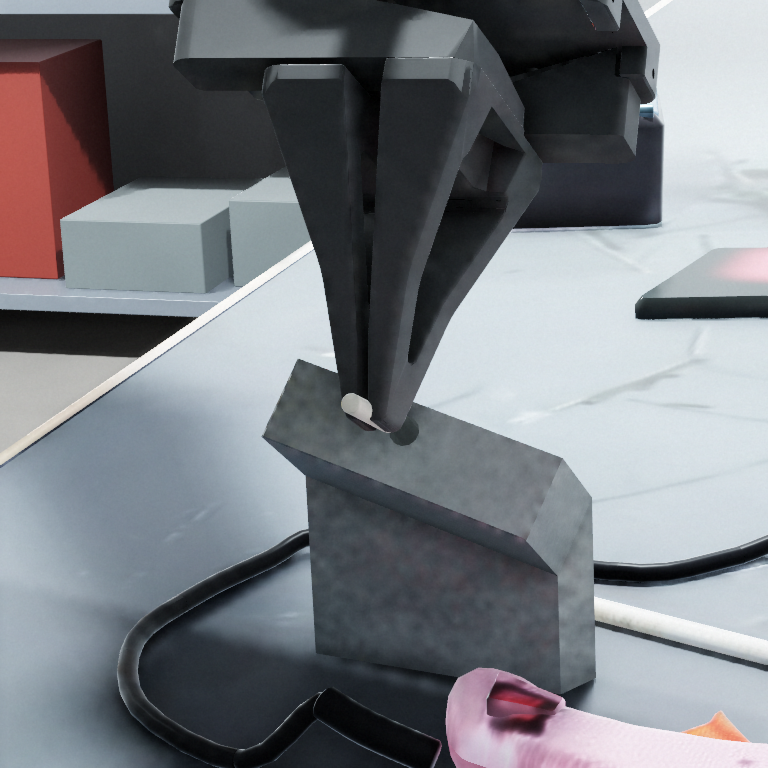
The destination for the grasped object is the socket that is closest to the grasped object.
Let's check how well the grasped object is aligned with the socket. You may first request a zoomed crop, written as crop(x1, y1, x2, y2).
crop(320, 340, 470, 490)
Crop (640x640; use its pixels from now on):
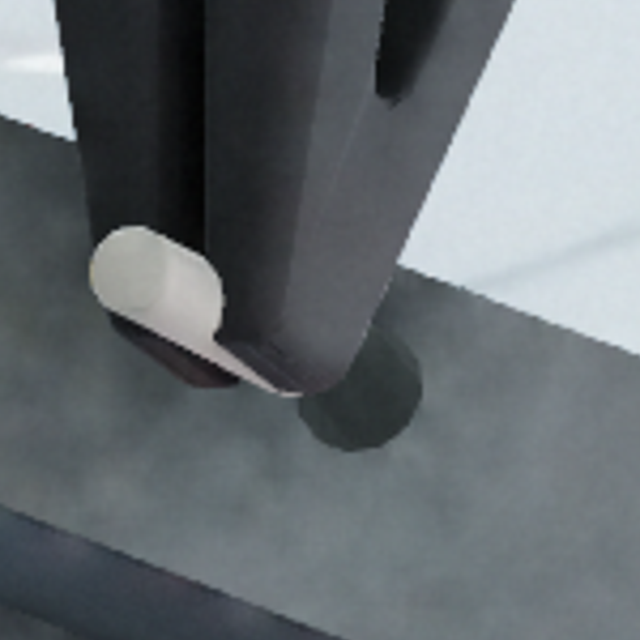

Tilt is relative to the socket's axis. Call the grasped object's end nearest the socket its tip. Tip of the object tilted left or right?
Right

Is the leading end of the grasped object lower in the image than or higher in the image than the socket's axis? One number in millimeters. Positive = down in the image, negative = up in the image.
1.6

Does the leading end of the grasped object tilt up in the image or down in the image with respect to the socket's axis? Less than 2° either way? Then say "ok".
Up
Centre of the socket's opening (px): (359, 388)
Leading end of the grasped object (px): (295, 356)
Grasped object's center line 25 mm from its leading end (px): (148, 278)
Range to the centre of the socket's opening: 55.4 cm
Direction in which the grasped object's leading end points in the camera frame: [0.30, 0.17, 0.94]
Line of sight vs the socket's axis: 23°
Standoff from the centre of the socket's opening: 11.3 mm
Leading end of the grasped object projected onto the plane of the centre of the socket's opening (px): (351, 416)
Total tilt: 8°
